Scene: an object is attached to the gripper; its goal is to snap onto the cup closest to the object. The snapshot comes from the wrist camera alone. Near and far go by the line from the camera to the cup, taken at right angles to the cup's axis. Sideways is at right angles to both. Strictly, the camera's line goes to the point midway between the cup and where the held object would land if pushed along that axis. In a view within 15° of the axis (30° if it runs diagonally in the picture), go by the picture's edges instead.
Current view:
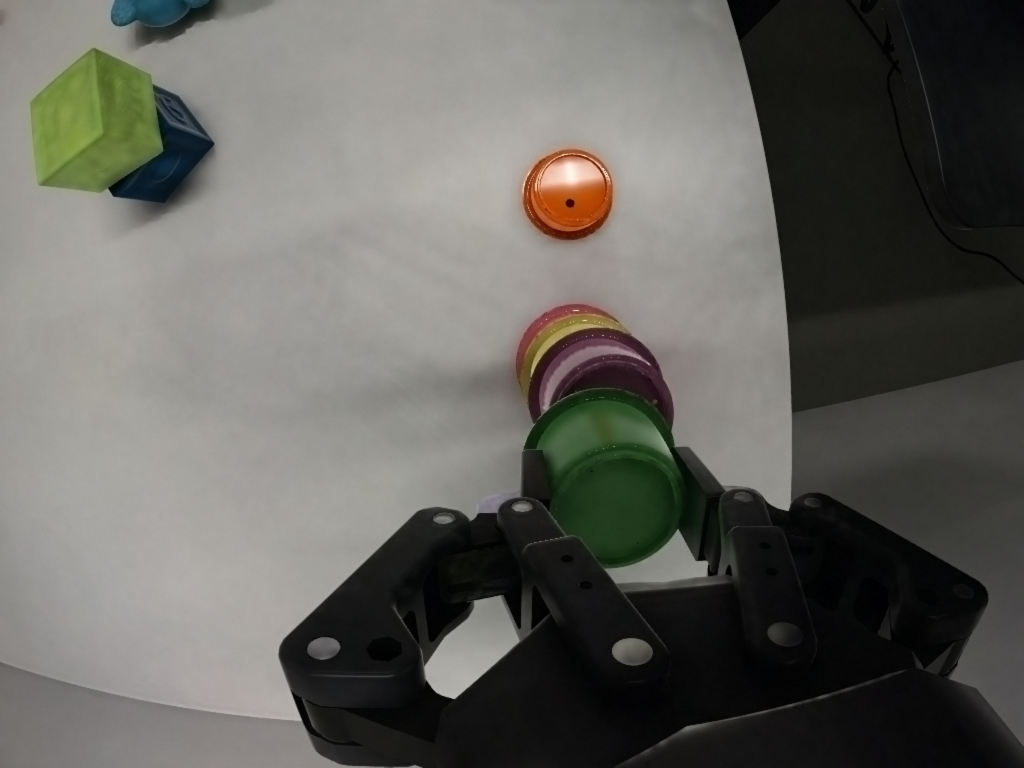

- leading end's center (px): (599, 460)
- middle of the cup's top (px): (613, 420)
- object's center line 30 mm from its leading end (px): (613, 503)
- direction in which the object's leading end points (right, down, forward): [0.00, -0.29, 0.96]
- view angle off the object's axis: 27 degrees
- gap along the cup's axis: 6 mm
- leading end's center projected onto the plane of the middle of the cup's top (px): (596, 455)
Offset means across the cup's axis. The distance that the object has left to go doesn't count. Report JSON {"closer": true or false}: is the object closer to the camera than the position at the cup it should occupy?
{"closer": false}
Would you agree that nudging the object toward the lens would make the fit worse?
No
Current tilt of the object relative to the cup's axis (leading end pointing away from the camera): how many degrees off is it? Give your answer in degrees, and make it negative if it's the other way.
-5
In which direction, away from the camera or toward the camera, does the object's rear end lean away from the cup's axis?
away
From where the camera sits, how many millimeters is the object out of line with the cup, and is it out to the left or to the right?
11 mm, to the left
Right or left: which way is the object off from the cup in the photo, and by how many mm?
Left, 11 mm
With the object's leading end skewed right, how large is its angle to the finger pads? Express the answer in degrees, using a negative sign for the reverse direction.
0
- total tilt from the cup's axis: 5 degrees
